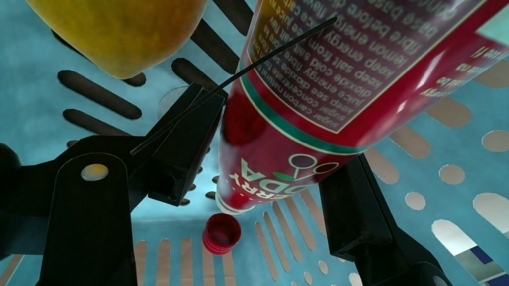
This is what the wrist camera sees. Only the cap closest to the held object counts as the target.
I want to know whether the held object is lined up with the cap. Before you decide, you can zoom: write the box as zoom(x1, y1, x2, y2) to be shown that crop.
zoom(140, 76, 350, 286)
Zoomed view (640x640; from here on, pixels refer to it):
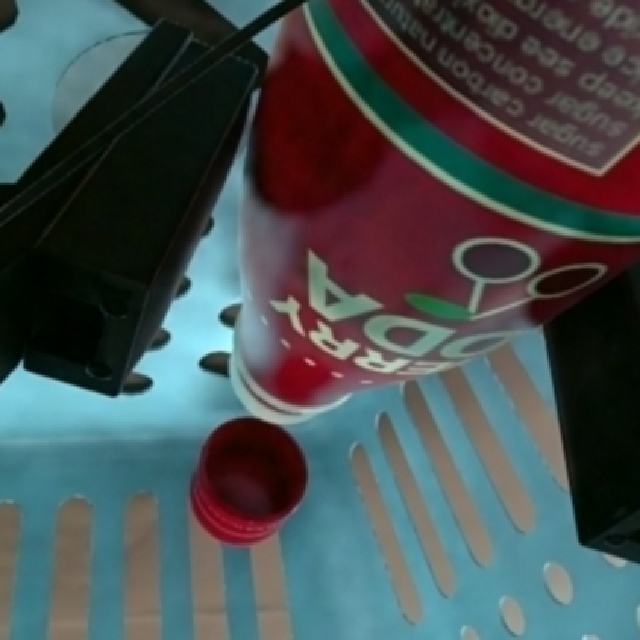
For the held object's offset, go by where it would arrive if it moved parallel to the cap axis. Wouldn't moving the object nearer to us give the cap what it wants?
Yes
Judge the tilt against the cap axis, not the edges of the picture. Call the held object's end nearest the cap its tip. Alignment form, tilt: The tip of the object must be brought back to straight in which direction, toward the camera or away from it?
The tip must be brought back 18° toward the camera.
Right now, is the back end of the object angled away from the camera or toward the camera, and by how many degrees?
Toward the camera, 18 degrees
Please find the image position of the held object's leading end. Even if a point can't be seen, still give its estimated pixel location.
(284, 367)
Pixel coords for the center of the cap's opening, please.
(255, 465)
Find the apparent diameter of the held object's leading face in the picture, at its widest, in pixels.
111 px
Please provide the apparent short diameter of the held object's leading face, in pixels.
105 px
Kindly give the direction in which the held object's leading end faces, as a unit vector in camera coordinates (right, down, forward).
[-0.32, 0.53, 0.78]
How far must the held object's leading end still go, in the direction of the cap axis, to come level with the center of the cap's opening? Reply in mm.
38.6 mm
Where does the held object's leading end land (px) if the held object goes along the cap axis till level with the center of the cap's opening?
(242, 446)
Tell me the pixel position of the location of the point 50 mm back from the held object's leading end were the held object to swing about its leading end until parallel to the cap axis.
(358, 228)
